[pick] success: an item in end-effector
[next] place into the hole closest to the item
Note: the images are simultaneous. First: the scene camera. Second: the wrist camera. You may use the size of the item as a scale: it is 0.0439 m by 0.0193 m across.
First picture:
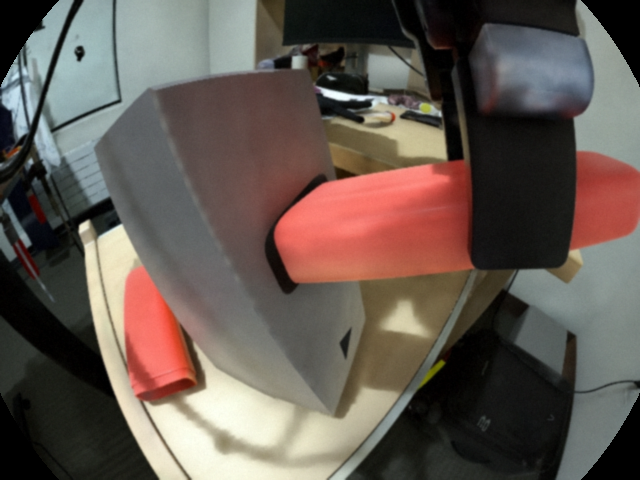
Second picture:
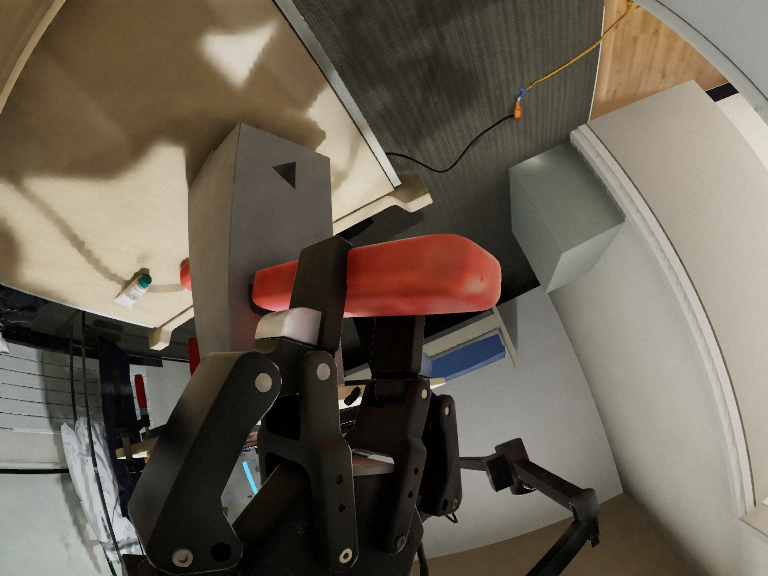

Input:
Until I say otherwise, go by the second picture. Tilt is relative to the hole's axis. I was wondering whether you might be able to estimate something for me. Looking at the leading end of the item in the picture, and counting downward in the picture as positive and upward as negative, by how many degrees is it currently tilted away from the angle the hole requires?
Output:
-5.4°
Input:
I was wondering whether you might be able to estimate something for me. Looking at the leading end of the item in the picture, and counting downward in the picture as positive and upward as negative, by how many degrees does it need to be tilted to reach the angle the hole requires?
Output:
+5.4°
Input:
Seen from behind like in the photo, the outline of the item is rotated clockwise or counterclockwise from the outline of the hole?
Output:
clockwise
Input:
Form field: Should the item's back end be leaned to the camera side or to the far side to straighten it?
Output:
The back end should be leaned 4.6° to the far side.
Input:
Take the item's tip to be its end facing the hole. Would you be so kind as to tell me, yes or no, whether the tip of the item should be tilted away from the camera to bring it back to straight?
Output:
No
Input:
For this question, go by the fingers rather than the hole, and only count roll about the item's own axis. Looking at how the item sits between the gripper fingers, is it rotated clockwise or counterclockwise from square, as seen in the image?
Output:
Counterclockwise
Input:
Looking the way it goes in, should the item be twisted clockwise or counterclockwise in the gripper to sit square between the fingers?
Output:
It should be twisted clockwise in the gripper.
